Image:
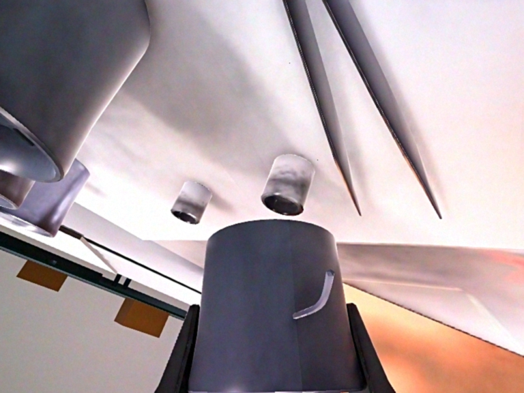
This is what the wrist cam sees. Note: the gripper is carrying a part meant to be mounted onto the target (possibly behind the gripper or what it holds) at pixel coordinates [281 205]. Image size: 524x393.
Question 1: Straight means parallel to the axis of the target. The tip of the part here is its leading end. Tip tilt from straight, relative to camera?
5° away from the camera.
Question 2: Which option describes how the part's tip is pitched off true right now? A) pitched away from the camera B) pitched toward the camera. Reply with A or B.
A
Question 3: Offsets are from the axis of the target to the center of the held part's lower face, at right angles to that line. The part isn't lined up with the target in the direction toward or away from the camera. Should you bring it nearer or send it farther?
Nearer
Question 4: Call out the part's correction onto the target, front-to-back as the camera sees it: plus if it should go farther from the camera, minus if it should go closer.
-11.2 mm
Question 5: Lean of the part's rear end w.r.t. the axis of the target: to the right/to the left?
right
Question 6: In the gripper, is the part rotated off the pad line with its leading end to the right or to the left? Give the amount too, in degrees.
0°
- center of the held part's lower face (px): (270, 246)
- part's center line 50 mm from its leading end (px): (275, 390)
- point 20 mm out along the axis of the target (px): (265, 251)
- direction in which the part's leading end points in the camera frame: [-0.02, -0.87, 0.50]
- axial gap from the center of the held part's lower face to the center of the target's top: 13.9 mm
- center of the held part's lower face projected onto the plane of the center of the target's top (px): (280, 217)
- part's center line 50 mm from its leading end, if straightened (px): (226, 380)
